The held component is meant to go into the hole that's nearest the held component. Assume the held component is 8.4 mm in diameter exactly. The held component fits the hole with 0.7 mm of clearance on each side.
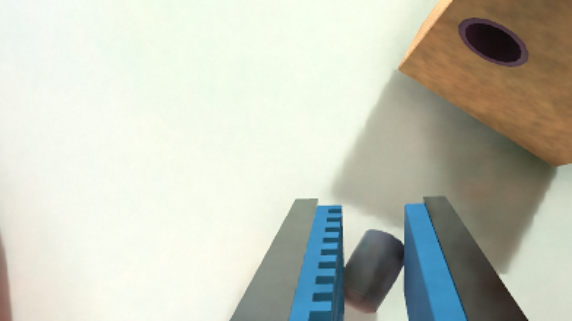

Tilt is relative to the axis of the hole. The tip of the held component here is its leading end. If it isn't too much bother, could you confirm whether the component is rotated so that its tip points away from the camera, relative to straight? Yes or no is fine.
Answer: Yes
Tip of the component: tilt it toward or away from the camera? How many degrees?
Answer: Toward, 21.3°
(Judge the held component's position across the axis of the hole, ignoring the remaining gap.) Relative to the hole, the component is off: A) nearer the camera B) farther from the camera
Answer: B
